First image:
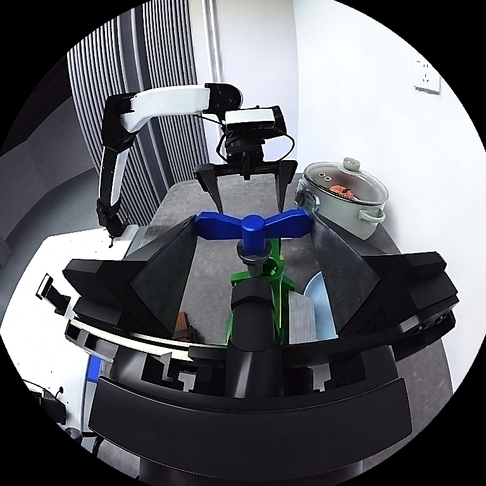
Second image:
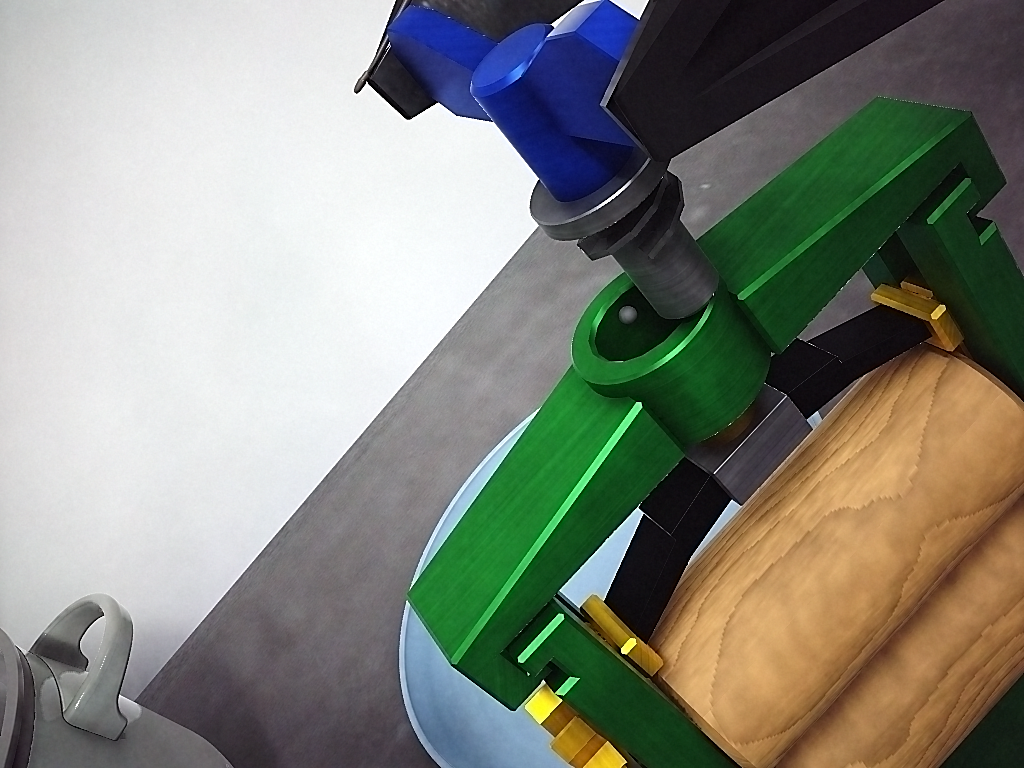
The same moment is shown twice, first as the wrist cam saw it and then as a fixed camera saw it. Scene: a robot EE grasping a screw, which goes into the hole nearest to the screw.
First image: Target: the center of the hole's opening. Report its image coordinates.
x=265, y=266

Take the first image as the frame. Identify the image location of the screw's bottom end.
x=255, y=271

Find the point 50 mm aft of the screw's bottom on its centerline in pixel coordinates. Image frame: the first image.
x=253, y=224

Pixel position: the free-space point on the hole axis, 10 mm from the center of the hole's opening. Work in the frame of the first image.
x=266, y=258

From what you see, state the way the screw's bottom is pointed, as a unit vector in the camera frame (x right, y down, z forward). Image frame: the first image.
[0.07, 0.69, 0.72]

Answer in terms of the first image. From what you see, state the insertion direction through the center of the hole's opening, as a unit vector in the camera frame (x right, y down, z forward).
[0.07, 0.70, 0.71]

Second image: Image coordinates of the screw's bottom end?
x=691, y=297

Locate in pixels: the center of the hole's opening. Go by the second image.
x=640, y=314

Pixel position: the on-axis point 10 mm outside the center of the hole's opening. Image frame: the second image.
x=608, y=276

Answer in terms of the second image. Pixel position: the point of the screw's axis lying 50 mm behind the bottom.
x=517, y=67

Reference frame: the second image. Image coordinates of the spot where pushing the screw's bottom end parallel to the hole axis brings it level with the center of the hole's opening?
x=693, y=300

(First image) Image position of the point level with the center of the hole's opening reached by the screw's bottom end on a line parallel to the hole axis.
x=255, y=272

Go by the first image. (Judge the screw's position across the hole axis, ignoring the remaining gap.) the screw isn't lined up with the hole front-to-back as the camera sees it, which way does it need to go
back, away from the camera

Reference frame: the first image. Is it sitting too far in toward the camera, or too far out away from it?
Too far in toward the camera

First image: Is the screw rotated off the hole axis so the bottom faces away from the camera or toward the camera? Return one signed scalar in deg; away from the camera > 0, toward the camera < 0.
1.0

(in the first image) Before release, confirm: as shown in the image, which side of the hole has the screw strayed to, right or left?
Left
